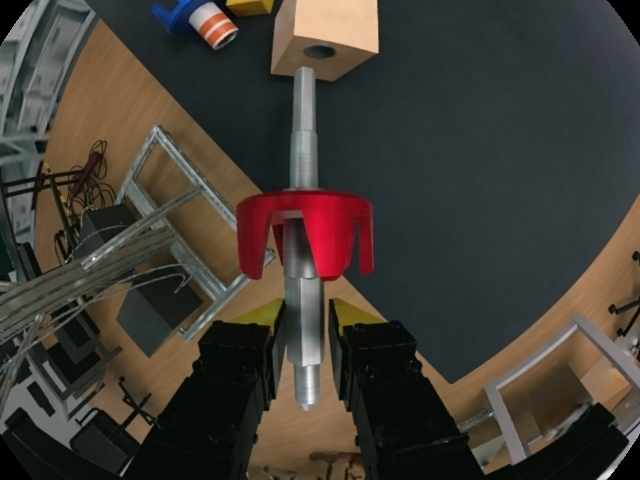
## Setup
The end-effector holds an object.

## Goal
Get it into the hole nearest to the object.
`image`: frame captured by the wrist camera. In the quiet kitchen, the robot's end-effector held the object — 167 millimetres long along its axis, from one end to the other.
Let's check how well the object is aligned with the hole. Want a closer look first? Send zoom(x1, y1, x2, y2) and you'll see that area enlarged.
zoom(220, 20, 340, 140)
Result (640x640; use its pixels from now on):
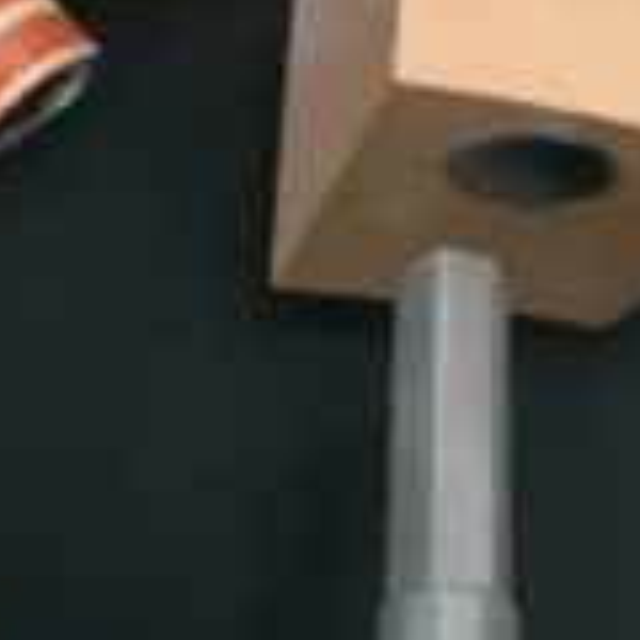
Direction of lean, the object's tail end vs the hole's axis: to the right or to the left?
Right
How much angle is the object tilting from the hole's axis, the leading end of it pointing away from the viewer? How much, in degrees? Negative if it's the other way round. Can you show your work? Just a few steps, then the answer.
If it were straight, the object would be seen about 69° from end-on
It's seen about 51° from end-on
Its tail end leans 69 - 51 = 18° toward the viewer, so its leading end points away from the viewer
So: +18
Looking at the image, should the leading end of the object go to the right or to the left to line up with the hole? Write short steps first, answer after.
Leading end at (453, 276), hole at (533, 171)
Gap along the axis ≈ 11.9 mm
Pushed straight in, it lands at (458, 171)
Its miss has a component of 75.2 px to the left
Scale that way ≈ 10.33 px/mm
Offset = 75.2 / 10.33 = 7.3 mm
So: Right
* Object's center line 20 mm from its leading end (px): (450, 442)
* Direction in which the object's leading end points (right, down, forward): [-0.01, -1.00, 0.02]
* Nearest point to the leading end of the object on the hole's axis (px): (529, 276)
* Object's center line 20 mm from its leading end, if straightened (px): (444, 466)
